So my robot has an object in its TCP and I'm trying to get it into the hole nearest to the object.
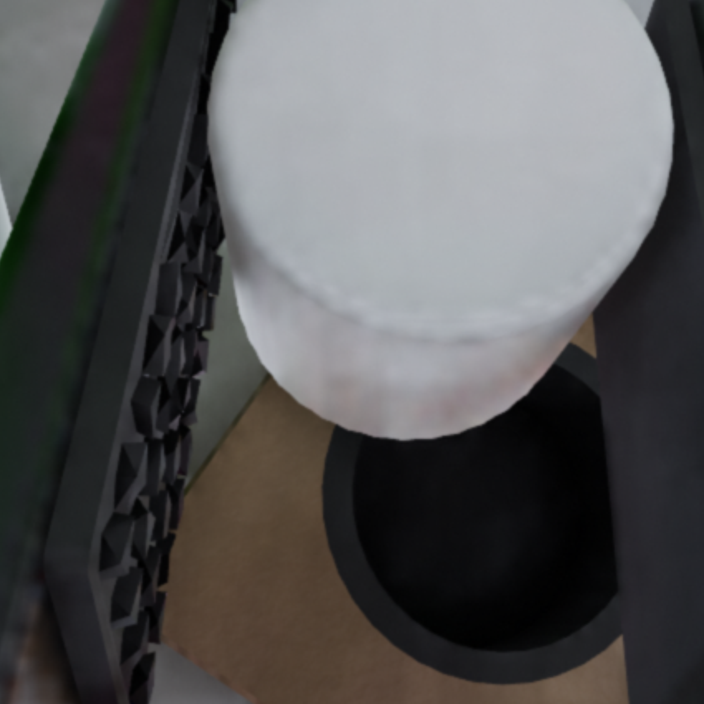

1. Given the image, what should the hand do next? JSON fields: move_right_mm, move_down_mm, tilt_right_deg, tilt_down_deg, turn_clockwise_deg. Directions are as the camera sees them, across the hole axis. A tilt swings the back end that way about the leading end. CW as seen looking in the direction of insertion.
{"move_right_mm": 14.8, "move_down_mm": 17.0, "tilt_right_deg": 7, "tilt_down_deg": 0, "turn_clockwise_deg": 0}
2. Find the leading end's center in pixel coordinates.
(405,275)
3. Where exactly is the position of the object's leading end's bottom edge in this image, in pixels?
(405,442)
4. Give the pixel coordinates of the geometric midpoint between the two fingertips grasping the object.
(427,81)
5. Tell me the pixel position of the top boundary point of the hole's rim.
(498,348)
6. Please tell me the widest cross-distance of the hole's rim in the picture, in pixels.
306
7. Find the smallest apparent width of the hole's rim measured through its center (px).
286
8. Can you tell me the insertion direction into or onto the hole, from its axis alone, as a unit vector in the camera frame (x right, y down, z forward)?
[-0.20, 0.27, 0.94]
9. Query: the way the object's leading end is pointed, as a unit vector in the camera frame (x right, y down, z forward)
[-0.08, 0.28, 0.96]
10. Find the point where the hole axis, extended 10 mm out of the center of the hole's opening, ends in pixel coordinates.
(528,483)
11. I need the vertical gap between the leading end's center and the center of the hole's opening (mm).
21.6
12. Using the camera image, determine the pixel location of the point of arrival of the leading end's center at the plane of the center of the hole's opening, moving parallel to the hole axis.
(367,334)
